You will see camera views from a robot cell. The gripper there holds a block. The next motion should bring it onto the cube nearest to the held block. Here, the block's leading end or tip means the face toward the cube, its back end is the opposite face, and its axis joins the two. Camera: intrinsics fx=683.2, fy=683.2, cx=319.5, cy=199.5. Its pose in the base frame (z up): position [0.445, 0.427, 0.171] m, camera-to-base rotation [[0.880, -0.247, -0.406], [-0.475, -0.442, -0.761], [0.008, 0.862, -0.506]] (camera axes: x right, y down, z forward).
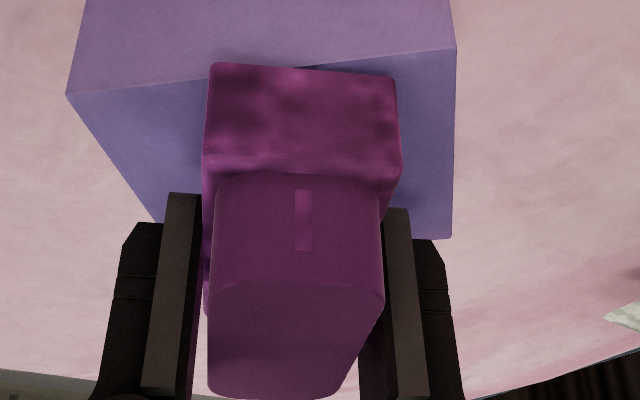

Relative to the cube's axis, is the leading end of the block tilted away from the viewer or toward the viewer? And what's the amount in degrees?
2 degrees away
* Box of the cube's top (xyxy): [52, 48, 459, 262]
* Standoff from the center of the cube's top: 3 mm

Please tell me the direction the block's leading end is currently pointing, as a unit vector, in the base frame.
[-0.02, -0.02, -1.00]

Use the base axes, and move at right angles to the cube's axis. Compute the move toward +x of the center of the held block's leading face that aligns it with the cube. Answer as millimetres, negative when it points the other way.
-3

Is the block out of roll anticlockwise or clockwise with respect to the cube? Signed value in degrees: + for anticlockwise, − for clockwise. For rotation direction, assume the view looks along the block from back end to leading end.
-17

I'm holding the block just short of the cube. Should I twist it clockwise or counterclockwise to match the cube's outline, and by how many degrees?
Counterclockwise, 17 degrees.

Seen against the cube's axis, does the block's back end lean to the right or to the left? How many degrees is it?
0 degrees

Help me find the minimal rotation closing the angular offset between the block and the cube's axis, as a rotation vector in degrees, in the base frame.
[1, -1, 0]
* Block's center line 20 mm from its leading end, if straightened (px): (284, 265)
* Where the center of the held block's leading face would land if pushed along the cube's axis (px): (286, 163)

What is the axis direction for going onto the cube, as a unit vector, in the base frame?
[0.00, 0.00, -1.00]
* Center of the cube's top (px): (287, 180)
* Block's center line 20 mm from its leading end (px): (285, 264)

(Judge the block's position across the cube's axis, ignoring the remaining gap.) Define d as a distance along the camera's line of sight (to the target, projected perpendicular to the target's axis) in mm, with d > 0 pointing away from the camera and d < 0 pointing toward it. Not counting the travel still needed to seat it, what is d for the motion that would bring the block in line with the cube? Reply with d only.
7

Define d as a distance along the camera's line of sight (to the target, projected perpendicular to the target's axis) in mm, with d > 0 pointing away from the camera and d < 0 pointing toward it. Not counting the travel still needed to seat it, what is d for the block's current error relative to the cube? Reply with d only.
-7
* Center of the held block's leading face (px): (286, 175)
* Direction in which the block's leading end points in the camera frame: [-0.01, -0.85, 0.53]

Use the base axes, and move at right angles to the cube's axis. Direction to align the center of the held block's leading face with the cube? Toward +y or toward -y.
-y

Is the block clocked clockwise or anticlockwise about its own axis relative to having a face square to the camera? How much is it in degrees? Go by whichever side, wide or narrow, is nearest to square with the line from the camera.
5 degrees clockwise
